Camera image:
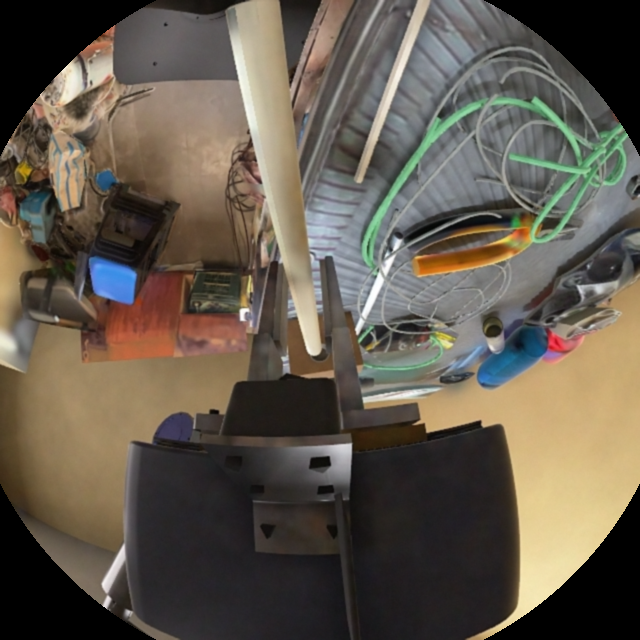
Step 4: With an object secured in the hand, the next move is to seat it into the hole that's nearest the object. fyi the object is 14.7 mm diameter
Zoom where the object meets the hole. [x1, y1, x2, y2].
[270, 310, 370, 410]
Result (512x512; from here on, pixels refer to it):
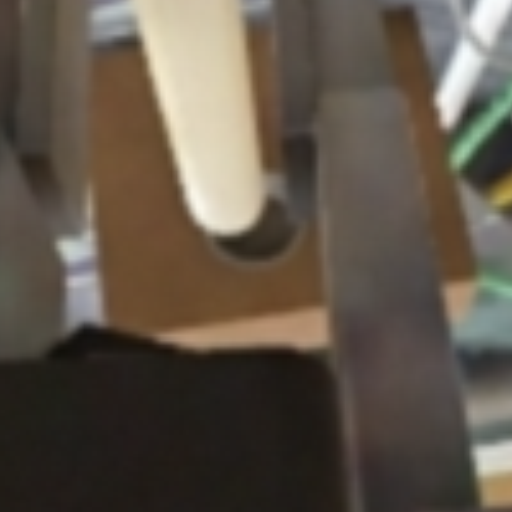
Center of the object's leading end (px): (227, 199)
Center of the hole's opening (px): (254, 217)
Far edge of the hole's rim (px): (246, 174)
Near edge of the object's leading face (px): (232, 235)
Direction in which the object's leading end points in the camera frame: [0.05, 0.45, 0.89]
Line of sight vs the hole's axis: 20°
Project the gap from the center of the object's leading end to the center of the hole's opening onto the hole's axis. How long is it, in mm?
Can't tell exactly at this size: about 0 to 29 mm. A closer look would help.
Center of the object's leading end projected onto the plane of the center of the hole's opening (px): (234, 239)
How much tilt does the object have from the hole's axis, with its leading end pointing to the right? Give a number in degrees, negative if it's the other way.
0
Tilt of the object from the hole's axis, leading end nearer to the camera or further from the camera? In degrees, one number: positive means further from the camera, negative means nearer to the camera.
0
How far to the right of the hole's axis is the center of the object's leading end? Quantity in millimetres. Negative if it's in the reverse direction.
-5.0
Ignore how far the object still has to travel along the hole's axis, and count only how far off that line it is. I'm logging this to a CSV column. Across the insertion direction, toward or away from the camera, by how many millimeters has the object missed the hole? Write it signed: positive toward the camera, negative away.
4.2
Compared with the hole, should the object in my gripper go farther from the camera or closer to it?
It should go farther from the camera.
